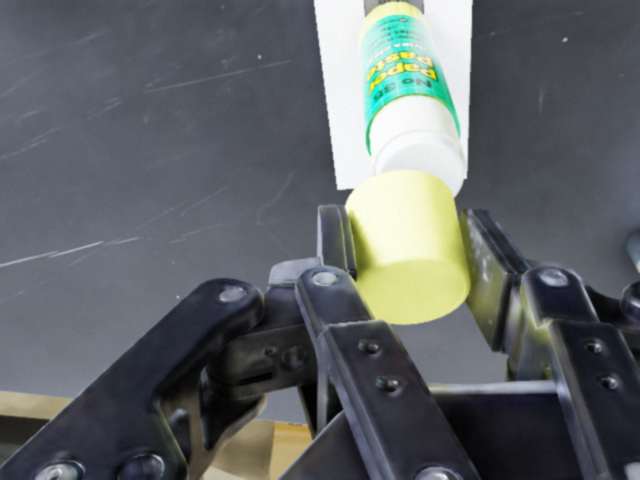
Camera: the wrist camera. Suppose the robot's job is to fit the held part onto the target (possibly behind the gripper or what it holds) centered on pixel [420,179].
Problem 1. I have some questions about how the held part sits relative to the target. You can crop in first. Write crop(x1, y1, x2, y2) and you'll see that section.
crop(230, 90, 490, 350)
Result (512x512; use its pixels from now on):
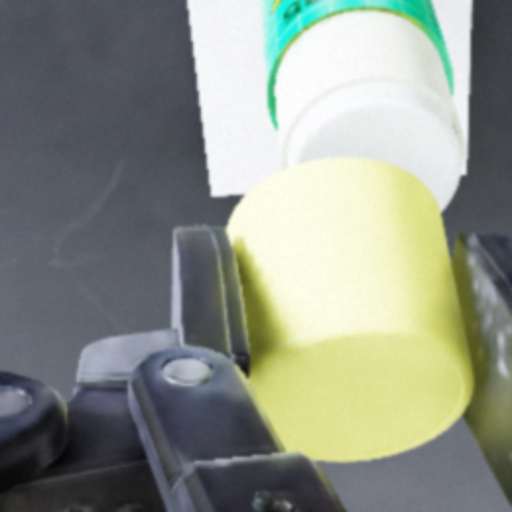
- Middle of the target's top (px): (375, 176)
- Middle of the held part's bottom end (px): (333, 233)
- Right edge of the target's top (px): (463, 161)
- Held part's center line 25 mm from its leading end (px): (352, 376)
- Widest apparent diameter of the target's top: 174 px
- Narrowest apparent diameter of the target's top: 141 px
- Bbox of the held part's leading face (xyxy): [226, 155, 440, 301]
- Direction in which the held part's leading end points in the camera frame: [-0.02, -0.77, 0.64]
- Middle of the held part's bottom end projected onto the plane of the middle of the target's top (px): (328, 201)
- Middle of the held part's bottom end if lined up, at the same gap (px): (381, 208)

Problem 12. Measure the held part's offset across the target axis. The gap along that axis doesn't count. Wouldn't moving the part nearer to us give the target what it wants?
Yes

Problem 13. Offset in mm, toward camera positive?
-3.0 mm

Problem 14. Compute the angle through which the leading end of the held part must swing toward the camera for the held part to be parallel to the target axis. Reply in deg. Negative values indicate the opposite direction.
-12

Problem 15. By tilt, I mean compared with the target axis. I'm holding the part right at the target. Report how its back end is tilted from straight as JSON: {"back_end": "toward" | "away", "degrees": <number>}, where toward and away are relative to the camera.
{"back_end": "away", "degrees": 12}
